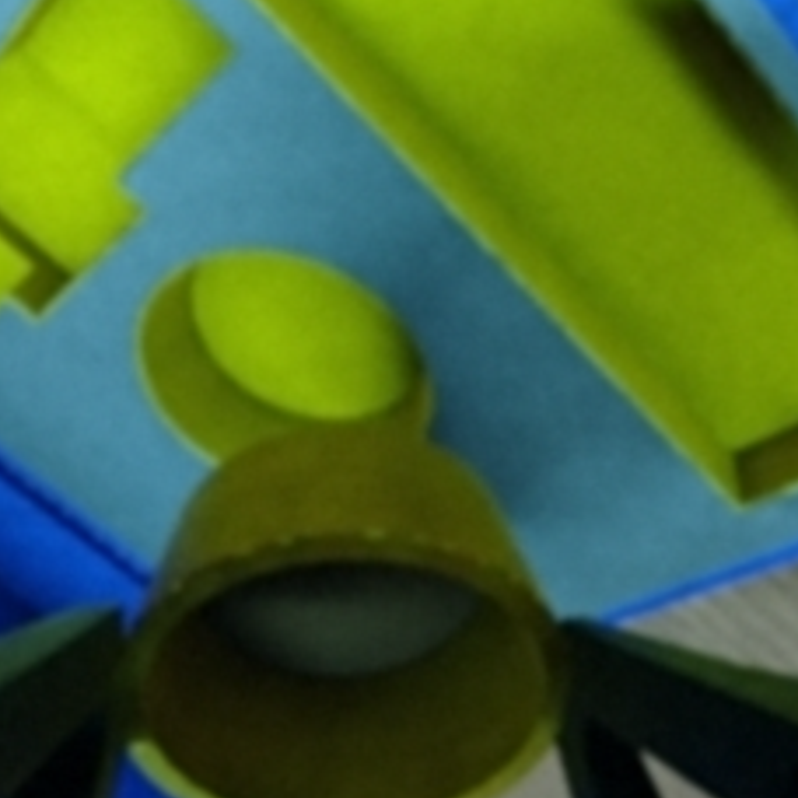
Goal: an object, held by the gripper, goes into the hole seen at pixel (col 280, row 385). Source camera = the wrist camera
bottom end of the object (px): [340, 557]
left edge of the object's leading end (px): [175, 520]
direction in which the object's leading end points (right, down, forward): [-0.04, -0.50, 0.86]
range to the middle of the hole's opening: 17.3 cm
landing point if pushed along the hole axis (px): [392, 391]
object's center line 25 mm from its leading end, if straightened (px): [292, 707]
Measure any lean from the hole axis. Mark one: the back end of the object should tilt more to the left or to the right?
left
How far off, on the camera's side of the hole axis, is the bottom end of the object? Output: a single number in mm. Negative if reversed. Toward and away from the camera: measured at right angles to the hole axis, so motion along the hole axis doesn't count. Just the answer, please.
9.0
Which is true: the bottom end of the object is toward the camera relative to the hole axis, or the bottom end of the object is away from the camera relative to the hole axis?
toward
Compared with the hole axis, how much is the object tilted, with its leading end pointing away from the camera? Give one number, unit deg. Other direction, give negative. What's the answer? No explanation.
11
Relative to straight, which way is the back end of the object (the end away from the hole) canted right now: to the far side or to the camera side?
Camera side
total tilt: 17°
